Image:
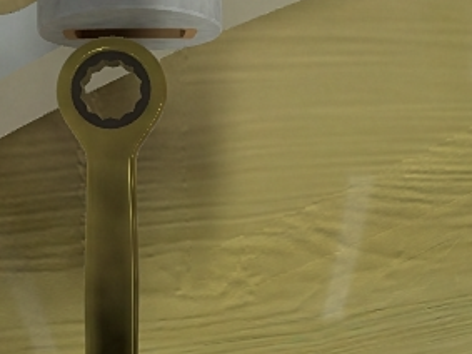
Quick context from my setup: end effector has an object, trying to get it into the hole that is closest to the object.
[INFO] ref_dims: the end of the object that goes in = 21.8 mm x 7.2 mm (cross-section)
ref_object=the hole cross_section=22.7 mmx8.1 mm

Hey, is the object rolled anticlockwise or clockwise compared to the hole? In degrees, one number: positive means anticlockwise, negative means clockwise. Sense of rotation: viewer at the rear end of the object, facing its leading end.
2.3

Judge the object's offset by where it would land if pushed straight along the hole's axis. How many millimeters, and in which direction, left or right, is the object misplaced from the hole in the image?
3.6 mm, left

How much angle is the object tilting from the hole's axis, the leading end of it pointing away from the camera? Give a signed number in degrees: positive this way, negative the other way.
1.3
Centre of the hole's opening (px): (129, 33)
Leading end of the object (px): (112, 38)
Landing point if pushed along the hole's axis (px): (112, 30)
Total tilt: 1.4 deg
